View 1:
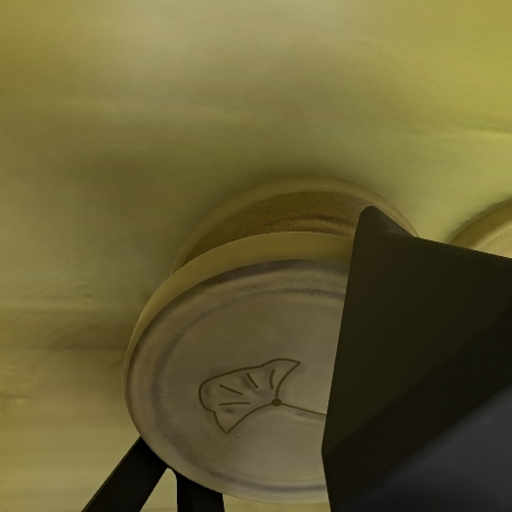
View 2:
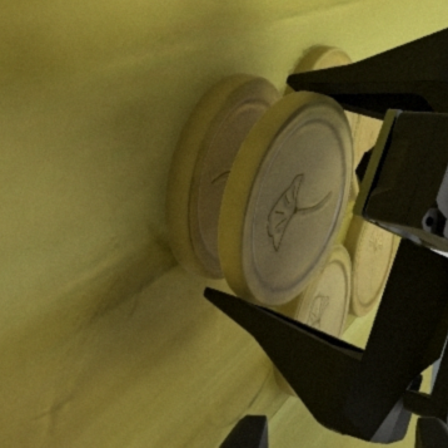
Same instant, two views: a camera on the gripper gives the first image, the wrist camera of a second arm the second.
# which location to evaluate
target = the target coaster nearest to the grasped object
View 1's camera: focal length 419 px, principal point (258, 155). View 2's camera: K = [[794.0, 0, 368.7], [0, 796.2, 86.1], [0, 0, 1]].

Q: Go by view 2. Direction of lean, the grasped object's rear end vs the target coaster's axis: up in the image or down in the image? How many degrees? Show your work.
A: Leading end at (282, 195)
10 mm back along its center line: (305, 202)
If it were straight, that would be at (306, 200)
The difference has a component of 1.6 px down in the image
At about 2.77 px/mm, that's 1.6 / 2.77 = 0.6 mm
Its rear end leans asin(0.6 / 10) = 3° that way, so its leading end points up in the image
=> Down, 3°
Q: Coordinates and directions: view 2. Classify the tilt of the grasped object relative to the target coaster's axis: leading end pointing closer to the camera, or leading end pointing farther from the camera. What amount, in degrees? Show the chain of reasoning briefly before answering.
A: If it were straight, the grasped object would be seen about 66° from end-on
It's seen about 61° from end-on
Its rear end leans 66 - 61 = 5° closer to the camera, so its leading end points farther from the camera
=> Farther, 5°
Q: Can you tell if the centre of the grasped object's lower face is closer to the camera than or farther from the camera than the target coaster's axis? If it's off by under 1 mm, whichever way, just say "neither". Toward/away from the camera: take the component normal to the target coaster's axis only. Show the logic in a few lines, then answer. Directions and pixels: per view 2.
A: View 2: leading end at (282, 195), target coaster at (244, 177)
View 1: leading end at (292, 366), target coaster at (303, 308)
Let g be the gap along the axis, d the offset away from view 2's camera, and s the offset downward in view 2
s ≈ 3.4 mm
In view 2 it looks 15.2 mm out along the axis: 0.89 g + 0.46 d = 15.2
In view 1 it looks -6.4 mm across the axis (right is positive): 0.72 d - 0.69 s = -6.4
Solving: g = 20.0 mm, d = -5.6 mm
=> Closer
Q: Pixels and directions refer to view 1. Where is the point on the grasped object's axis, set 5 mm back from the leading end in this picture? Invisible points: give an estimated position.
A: (293, 383)
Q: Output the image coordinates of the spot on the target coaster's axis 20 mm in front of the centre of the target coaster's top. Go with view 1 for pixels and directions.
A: (318, 363)
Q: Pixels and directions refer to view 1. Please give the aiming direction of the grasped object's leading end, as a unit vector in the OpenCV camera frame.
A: [0.01, -0.37, 0.93]
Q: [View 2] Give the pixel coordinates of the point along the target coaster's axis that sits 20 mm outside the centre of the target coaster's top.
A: (290, 187)
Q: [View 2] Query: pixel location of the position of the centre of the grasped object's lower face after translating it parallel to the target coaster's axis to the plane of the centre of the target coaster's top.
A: (235, 184)
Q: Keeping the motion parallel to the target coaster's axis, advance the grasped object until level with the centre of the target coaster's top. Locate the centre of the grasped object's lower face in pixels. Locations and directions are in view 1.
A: (280, 309)
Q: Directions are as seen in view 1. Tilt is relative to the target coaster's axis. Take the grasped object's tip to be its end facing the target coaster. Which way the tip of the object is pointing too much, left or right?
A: It points too much to the right.
